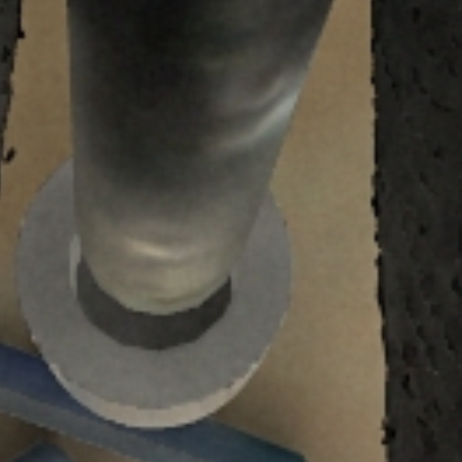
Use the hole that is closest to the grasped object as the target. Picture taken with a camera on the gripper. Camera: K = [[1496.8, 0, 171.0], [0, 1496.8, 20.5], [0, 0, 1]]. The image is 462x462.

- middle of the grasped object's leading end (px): x=159, y=240
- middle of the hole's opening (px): x=154, y=263
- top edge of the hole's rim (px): x=154, y=179
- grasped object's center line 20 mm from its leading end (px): x=170, y=167
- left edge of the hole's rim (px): x=67, y=263
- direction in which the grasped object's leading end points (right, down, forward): [-0.05, 0.40, 0.91]
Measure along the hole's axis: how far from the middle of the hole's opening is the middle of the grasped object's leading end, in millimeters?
Unclear from nearly end-on: about 0 to 12 mm. A side view would help.
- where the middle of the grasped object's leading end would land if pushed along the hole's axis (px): x=158, y=259
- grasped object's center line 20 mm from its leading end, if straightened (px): x=160, y=191
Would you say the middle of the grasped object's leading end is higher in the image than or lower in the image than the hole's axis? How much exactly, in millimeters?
0.4 mm higher
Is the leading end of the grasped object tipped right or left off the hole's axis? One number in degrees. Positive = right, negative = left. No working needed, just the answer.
-2
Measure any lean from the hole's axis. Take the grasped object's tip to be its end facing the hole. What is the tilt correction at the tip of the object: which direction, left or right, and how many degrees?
Right, 2°
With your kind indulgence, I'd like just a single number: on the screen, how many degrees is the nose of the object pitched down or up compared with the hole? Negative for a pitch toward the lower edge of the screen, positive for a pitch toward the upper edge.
-5°
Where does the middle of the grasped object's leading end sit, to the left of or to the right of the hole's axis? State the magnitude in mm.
0.4 mm right
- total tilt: 6°
